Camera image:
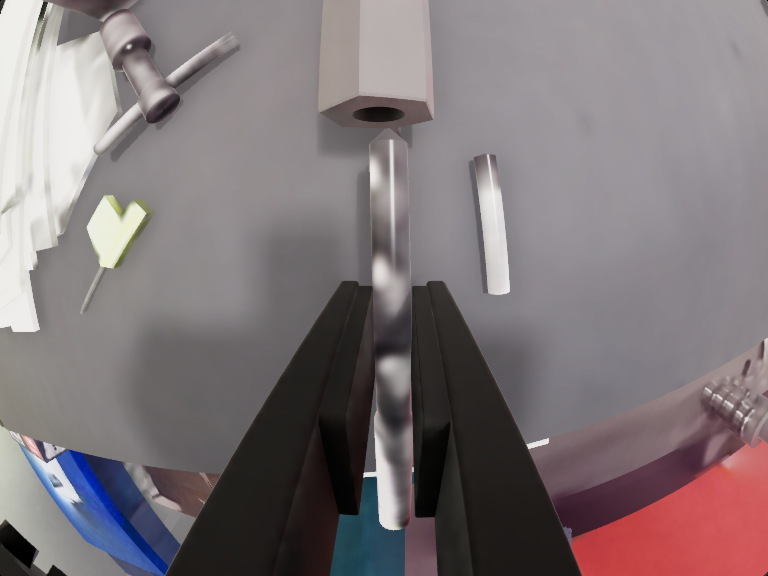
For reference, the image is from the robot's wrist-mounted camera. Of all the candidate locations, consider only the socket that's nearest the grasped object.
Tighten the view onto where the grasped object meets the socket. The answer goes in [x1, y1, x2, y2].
[270, 20, 490, 240]
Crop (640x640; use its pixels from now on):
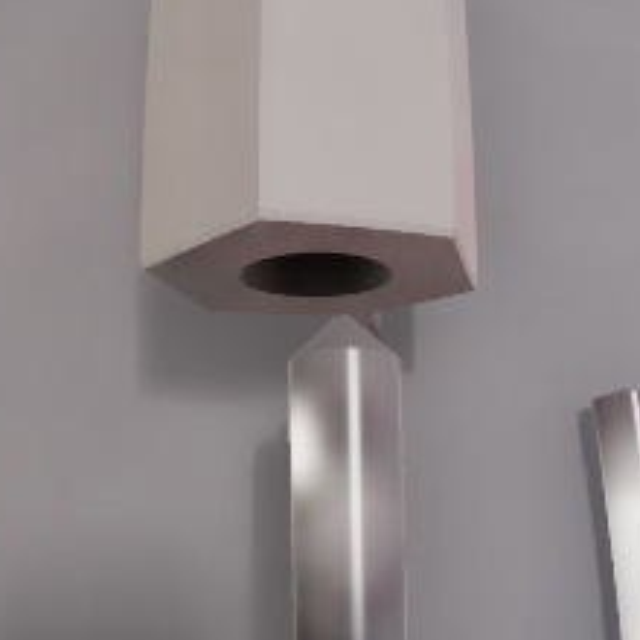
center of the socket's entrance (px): [315, 276]
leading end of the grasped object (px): [343, 316]
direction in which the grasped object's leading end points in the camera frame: [-0.02, -0.98, -0.21]
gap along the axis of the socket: 3.7 mm
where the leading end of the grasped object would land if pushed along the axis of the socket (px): [342, 269]
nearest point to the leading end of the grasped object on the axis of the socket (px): [316, 322]
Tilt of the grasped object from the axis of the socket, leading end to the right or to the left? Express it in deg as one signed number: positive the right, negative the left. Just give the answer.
-1
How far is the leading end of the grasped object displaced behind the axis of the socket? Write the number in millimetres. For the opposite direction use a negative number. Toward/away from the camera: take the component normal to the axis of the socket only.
-1.6
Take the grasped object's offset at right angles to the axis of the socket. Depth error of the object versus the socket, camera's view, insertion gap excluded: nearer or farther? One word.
nearer
